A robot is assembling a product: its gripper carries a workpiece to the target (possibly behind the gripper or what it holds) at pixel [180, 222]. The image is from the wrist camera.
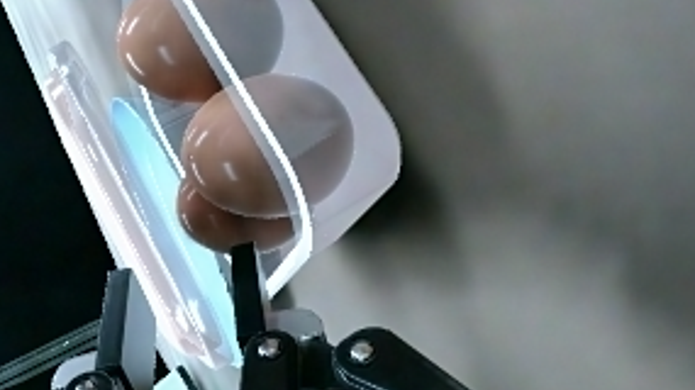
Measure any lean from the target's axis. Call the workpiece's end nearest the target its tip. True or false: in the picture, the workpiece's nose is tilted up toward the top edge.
True
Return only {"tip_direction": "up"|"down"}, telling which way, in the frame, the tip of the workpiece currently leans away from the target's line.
{"tip_direction": "up"}
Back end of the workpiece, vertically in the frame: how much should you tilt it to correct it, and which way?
3°, up
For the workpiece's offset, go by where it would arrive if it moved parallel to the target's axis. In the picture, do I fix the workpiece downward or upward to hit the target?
Fix it downward in the picture.
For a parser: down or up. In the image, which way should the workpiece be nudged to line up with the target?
down
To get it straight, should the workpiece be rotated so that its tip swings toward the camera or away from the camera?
Away from the camera
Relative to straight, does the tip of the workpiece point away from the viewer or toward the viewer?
toward
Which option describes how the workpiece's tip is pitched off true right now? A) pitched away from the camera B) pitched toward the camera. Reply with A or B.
B
